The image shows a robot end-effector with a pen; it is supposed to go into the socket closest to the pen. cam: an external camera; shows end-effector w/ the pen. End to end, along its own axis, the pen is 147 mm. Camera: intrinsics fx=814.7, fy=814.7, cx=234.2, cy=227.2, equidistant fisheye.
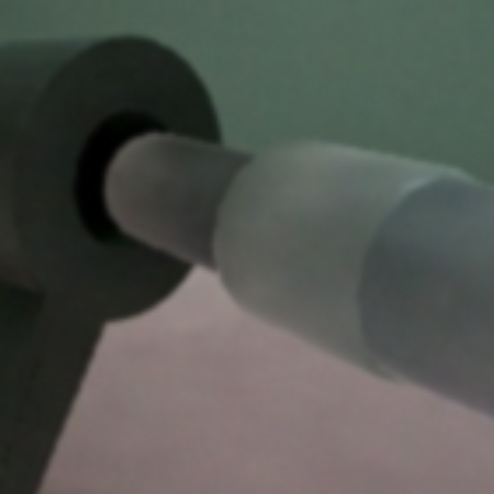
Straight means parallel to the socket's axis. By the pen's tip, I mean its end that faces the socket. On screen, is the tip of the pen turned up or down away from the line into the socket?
up
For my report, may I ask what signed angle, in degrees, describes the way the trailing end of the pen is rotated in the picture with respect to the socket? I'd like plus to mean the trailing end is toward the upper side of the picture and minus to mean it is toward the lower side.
-5°
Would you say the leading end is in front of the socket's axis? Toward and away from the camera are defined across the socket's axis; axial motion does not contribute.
yes
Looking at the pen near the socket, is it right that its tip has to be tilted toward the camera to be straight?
Yes
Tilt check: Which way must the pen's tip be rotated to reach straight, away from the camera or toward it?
The tip must be rotated 11° toward the camera.
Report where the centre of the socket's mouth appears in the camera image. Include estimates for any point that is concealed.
x=130, y=180
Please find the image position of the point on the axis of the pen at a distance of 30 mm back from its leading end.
x=370, y=258
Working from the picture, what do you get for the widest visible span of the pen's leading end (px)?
105 px
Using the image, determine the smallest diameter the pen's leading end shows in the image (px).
87 px
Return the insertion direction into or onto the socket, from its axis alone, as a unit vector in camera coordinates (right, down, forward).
[-0.77, -0.15, 0.62]
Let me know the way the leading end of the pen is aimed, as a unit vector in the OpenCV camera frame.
[-0.62, -0.22, 0.75]
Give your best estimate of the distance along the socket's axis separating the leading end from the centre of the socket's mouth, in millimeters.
3.3 mm
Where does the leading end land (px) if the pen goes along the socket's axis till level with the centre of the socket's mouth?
x=122, y=180
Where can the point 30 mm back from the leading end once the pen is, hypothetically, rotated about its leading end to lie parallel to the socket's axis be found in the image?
x=419, y=227
